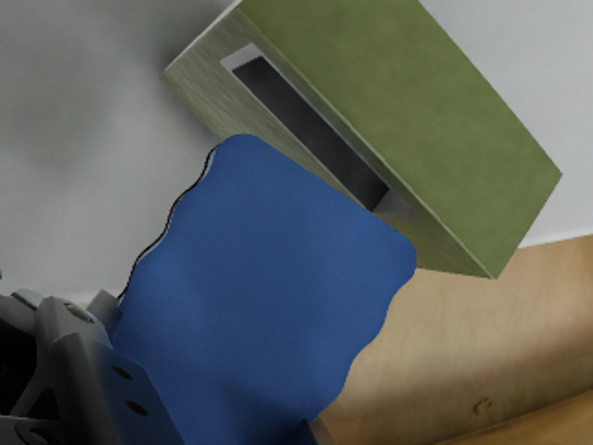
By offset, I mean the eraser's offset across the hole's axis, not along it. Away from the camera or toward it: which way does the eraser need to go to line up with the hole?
away
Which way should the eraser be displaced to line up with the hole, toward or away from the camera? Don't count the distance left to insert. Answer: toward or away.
away
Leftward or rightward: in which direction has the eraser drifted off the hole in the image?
Rightward
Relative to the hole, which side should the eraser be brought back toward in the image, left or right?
Left
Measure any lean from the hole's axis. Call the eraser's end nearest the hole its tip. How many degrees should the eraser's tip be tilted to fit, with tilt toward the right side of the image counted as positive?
7.3°
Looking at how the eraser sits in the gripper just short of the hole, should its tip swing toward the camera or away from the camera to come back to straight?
Its tip should swing 7.7° away from the camera.
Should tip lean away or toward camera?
away
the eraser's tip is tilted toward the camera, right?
yes
